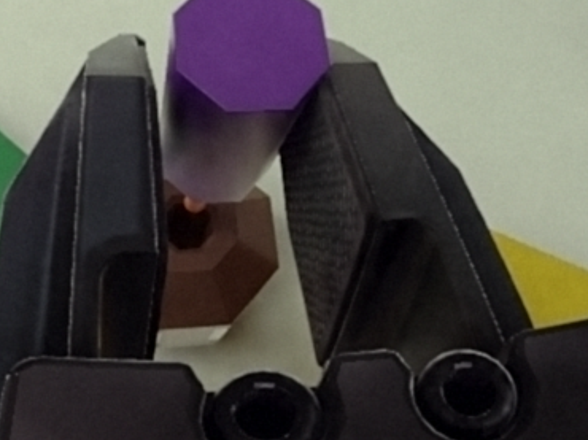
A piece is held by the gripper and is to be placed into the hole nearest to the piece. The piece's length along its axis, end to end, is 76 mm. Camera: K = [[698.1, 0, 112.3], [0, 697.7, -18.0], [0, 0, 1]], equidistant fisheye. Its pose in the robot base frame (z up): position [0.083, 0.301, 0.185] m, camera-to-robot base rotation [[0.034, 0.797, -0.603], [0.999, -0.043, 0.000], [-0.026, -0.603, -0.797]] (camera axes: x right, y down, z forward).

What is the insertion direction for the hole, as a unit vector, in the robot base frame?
[0.00, 0.00, -1.00]
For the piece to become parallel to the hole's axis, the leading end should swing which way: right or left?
Right
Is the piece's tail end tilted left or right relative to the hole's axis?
Right
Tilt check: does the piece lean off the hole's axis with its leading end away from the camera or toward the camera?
Away
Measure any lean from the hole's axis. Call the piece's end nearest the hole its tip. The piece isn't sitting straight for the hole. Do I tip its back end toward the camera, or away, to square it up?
Away
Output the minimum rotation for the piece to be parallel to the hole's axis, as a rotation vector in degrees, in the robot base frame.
[0, -5, 0]
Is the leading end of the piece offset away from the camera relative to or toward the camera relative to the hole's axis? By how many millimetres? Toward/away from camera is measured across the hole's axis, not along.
Away, 2.3 mm
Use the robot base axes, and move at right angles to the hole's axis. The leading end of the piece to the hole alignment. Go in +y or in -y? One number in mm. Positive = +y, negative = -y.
-1.1
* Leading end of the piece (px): [194, 204]
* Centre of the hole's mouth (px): [187, 223]
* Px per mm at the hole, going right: 4.5
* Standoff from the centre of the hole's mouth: 7.4 mm
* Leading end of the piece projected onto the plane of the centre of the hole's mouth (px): [191, 214]
